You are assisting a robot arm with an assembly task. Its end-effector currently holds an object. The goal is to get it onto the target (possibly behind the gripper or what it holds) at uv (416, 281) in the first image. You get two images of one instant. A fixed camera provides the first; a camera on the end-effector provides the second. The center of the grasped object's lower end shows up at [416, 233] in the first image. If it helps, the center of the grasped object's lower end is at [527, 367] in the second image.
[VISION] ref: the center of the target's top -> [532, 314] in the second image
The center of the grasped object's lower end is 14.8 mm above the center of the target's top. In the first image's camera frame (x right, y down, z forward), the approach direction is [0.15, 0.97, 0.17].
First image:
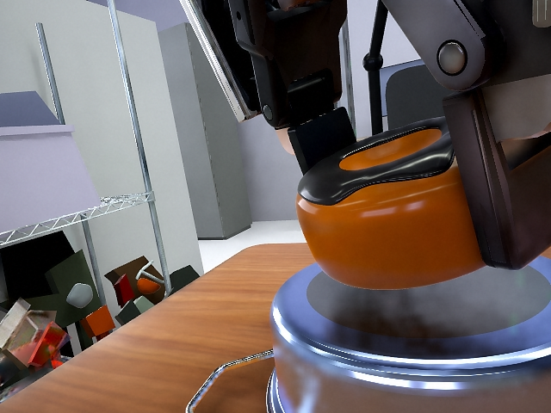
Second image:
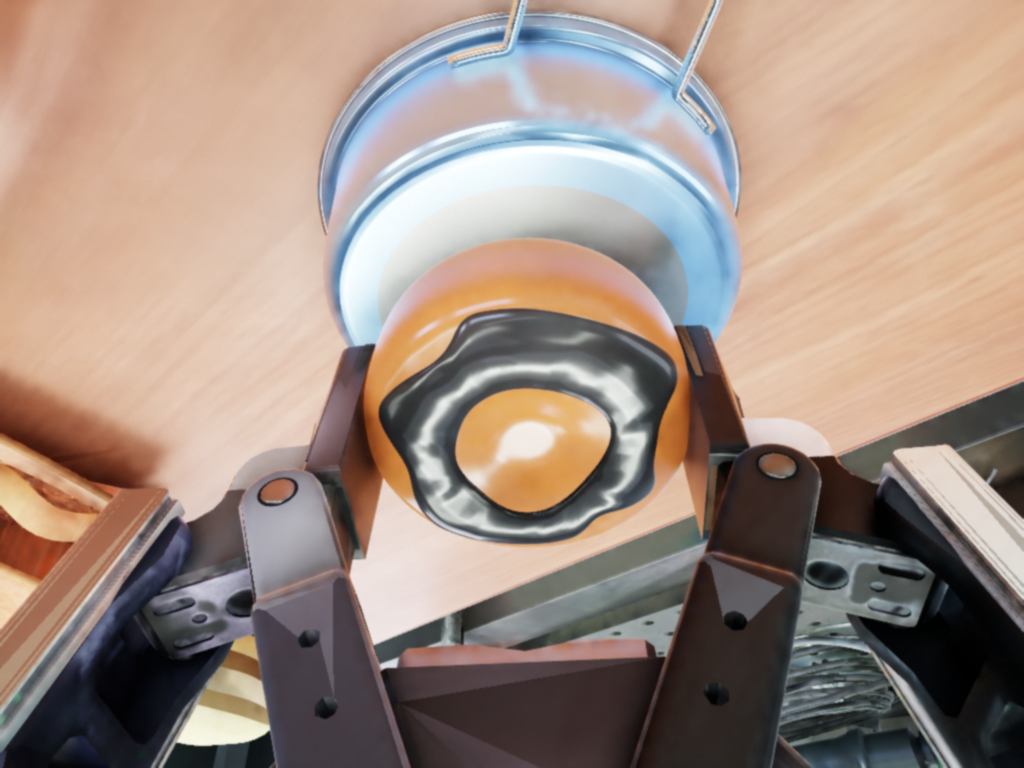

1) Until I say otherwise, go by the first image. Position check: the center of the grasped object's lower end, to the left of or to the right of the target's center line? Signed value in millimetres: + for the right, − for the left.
1.1
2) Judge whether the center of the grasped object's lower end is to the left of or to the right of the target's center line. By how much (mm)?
1.1 mm right
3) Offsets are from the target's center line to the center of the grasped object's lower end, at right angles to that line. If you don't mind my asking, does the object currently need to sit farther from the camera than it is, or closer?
farther
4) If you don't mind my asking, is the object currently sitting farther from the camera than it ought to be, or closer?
closer
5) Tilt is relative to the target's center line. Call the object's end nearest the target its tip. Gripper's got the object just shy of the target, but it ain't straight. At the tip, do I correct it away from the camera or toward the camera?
Toward
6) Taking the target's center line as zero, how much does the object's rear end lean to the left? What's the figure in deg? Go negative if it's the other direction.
11
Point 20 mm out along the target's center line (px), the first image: [410, 215]
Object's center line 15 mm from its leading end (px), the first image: [401, 185]
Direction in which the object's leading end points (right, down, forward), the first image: [0.37, 0.89, 0.27]
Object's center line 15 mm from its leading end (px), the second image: [527, 413]
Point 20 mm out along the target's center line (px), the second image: [535, 386]
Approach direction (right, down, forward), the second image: [-0.01, -0.77, 0.63]
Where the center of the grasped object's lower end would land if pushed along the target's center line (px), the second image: [525, 315]
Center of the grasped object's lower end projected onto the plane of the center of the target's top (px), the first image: [421, 282]
